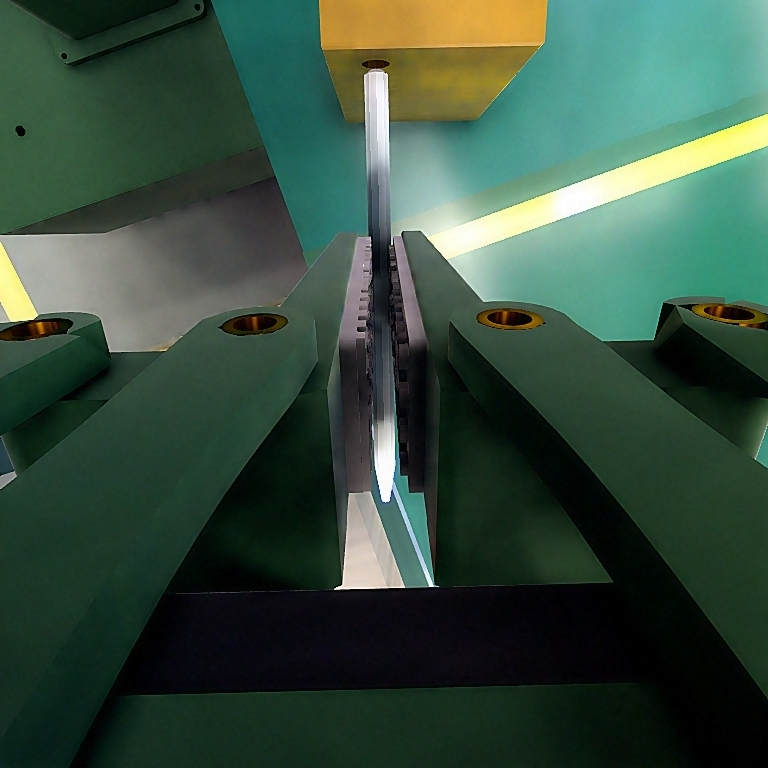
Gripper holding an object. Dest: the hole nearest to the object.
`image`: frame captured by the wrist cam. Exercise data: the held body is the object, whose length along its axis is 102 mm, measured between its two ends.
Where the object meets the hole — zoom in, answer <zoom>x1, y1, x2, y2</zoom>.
<zoom>250, 0, 480, 230</zoom>
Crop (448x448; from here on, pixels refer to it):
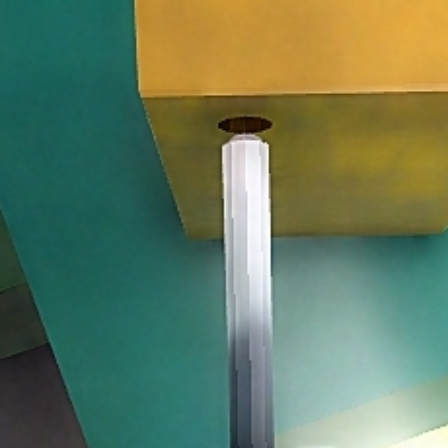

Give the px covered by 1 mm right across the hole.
8.5

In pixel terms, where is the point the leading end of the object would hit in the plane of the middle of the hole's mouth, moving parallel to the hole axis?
(244, 113)

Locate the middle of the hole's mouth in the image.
(245, 125)

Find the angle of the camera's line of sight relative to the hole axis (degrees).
75 deg

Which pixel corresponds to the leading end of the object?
(245, 139)

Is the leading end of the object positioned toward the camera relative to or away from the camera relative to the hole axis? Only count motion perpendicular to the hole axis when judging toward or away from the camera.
Toward

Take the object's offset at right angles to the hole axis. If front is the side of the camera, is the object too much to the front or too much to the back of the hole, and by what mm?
Too much to the front, 4 mm.

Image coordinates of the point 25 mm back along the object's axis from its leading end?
(250, 369)

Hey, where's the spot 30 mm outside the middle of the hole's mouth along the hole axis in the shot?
(250, 395)

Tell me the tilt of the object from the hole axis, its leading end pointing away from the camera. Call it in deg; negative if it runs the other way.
5

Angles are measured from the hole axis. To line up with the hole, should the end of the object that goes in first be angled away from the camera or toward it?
toward
